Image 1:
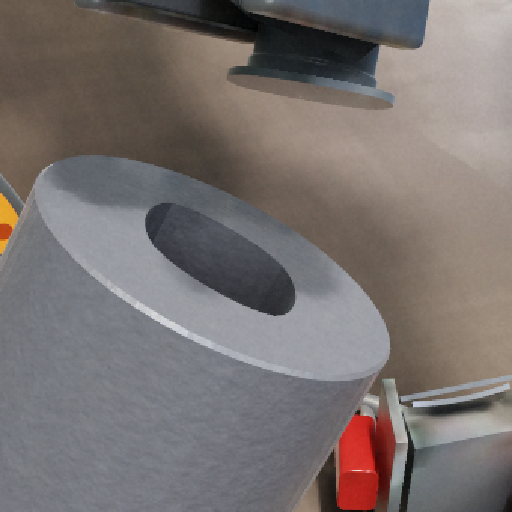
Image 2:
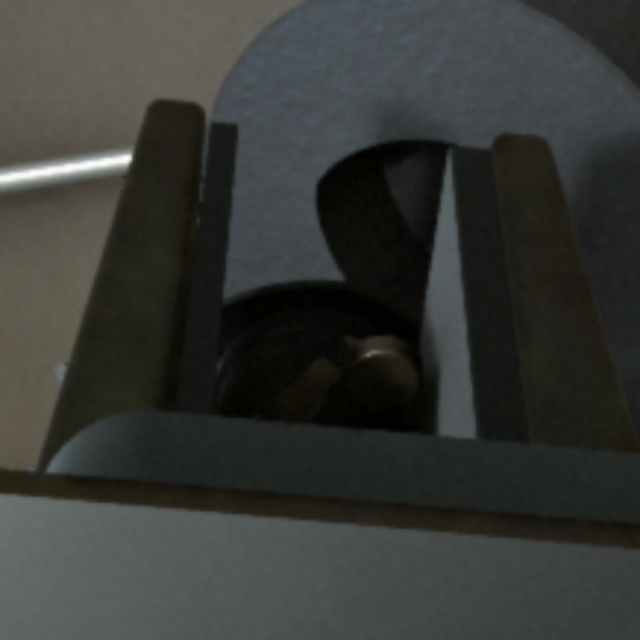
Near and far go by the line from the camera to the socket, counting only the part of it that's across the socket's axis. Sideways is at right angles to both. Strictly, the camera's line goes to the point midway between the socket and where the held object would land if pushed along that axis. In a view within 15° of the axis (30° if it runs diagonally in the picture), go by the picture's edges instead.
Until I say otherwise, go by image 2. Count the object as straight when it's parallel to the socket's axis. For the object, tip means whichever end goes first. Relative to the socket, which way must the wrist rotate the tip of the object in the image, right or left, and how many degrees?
Right, 23 degrees

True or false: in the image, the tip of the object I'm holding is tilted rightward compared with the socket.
False

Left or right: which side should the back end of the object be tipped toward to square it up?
Left
